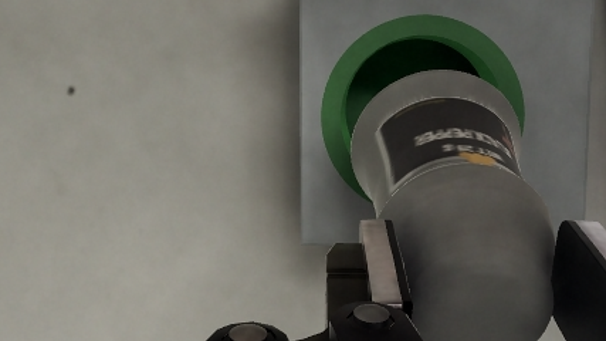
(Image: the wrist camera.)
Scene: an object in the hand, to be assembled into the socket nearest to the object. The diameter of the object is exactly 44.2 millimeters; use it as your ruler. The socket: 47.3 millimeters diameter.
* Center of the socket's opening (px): (421, 117)
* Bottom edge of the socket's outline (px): (419, 197)
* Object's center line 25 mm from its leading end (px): (447, 195)
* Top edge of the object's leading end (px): (441, 68)
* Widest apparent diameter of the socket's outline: 164 px
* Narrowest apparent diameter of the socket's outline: 160 px
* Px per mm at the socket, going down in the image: 3.4
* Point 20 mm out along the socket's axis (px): (425, 121)
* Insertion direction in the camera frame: [0.11, -0.14, 0.98]
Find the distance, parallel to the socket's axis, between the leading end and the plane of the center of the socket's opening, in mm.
Hard to tell when looking along the axis: about 19 to 45 mm. A side view would settle it.
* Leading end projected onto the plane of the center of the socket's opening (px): (428, 137)
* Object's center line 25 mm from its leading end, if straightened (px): (441, 156)
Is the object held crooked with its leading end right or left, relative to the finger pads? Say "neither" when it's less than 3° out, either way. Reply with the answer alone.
neither
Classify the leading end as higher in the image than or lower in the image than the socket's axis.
Lower
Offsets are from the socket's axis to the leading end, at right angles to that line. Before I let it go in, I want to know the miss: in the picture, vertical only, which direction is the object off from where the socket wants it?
Down
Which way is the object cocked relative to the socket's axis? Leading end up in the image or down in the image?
Up
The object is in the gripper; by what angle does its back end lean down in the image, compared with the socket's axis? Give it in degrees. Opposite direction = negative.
+22
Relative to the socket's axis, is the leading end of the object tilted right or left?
Left
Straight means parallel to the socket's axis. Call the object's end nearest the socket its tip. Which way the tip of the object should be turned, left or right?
It should be turned to the right.
